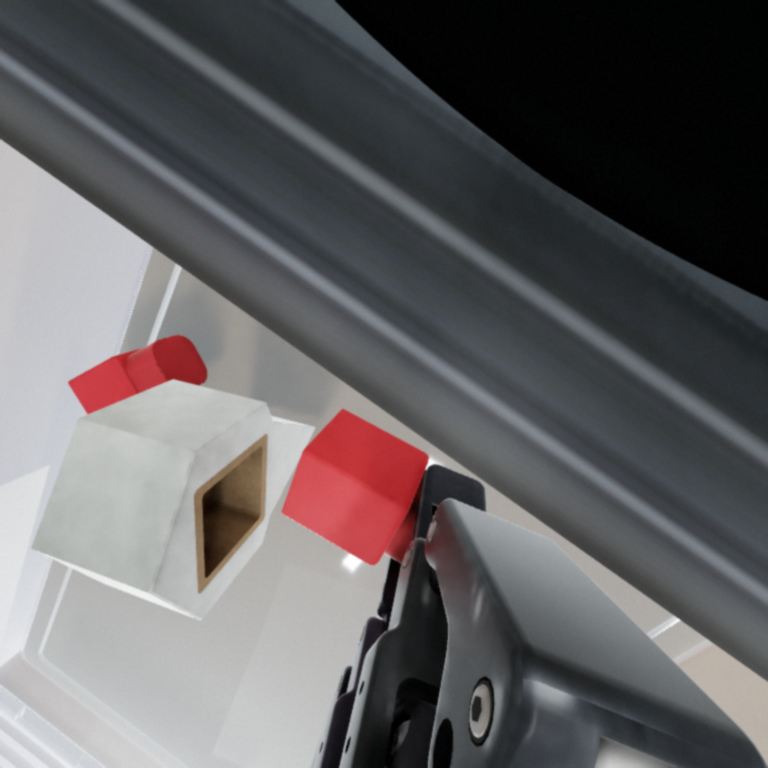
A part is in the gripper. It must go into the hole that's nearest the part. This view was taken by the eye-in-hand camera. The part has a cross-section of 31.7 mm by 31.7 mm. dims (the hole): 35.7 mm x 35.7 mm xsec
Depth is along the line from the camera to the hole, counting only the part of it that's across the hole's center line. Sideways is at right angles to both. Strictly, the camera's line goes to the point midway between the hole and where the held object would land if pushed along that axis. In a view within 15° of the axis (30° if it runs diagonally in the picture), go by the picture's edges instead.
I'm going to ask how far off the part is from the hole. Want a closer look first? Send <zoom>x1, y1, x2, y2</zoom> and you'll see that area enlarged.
<zoom>70, 310, 510, 750</zoom>
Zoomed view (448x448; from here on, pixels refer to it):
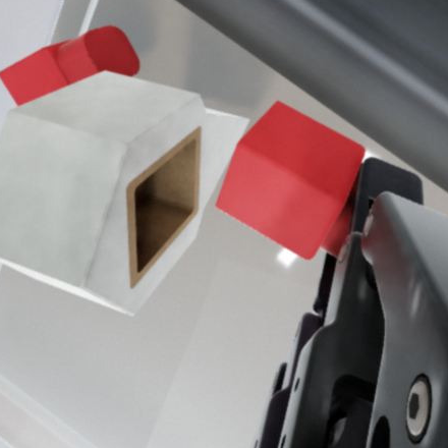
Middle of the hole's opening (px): [168, 201]
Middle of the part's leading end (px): [247, 151]
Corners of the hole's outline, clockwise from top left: [134, 188], [196, 136], [194, 210], [137, 275]
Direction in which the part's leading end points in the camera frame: [-0.88, -0.46, 0.12]
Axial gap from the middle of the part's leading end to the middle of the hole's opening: 24 mm
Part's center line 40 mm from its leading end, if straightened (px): [354, 180]
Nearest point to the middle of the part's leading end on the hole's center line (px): [228, 219]
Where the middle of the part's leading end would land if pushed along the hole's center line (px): [188, 135]
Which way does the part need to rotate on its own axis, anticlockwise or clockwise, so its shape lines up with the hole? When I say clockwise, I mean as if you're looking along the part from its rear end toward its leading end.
Clockwise
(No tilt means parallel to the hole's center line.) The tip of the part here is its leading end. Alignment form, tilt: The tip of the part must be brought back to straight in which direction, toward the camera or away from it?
The tip must be brought back 9° away from the camera.
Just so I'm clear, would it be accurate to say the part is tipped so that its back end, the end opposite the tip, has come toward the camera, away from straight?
No
